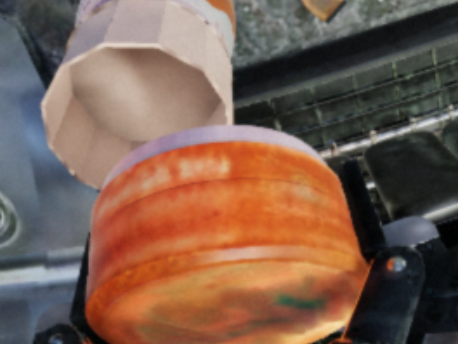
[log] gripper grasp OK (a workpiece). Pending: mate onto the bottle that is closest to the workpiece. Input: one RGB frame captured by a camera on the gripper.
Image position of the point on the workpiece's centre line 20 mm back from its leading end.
(224, 260)

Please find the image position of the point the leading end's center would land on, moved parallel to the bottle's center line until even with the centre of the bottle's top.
(215, 140)

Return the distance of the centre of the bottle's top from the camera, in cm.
18.5 cm

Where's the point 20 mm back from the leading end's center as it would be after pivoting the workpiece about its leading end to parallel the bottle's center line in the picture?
(217, 250)

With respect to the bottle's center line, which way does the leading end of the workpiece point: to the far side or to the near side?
near side

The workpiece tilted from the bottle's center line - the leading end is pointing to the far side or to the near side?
near side

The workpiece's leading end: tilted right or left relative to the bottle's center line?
left

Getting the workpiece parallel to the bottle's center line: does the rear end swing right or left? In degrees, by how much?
6.8° left

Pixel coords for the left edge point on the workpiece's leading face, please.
(99, 200)

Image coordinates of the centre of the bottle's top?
(135, 128)

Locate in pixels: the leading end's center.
(216, 200)

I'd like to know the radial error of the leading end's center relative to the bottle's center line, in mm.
26.5
